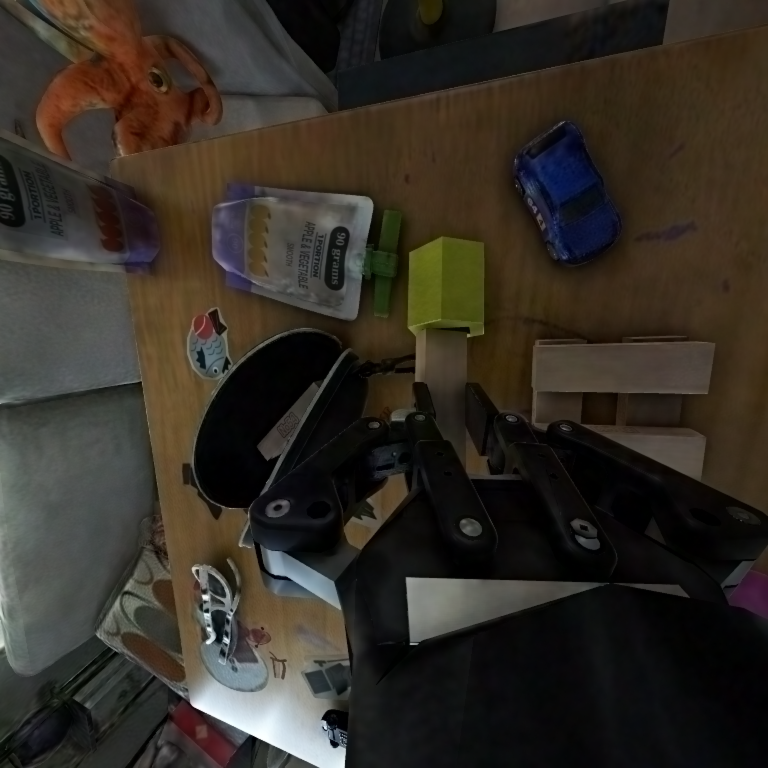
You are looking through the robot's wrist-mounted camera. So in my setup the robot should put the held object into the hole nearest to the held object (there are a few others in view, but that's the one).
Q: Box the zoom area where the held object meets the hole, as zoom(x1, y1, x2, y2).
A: zoom(330, 280, 490, 440)
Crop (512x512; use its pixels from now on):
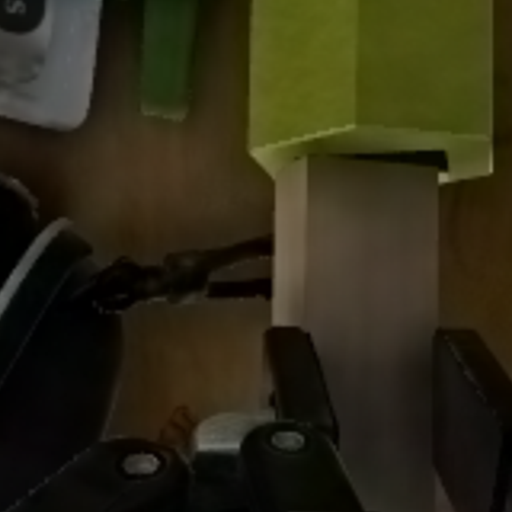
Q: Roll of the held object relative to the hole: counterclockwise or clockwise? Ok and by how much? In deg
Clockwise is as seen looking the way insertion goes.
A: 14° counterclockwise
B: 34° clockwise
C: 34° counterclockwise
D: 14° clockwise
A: B
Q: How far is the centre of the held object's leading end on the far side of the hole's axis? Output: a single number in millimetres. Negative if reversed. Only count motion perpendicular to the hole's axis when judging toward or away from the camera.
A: -2
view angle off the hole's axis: 76°
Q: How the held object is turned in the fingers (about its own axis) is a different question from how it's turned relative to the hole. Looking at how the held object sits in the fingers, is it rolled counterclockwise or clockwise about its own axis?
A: clockwise
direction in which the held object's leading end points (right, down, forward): [0.02, -1.00, 0.06]
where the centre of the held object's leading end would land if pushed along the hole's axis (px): [355, 161]
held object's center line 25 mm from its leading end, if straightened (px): [353, 312]
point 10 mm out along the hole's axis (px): [372, 220]
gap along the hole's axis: 1 mm
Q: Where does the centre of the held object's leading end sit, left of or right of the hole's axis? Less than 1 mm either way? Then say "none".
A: left
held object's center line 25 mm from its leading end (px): [353, 313]
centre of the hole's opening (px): [373, 164]
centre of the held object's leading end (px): [355, 168]
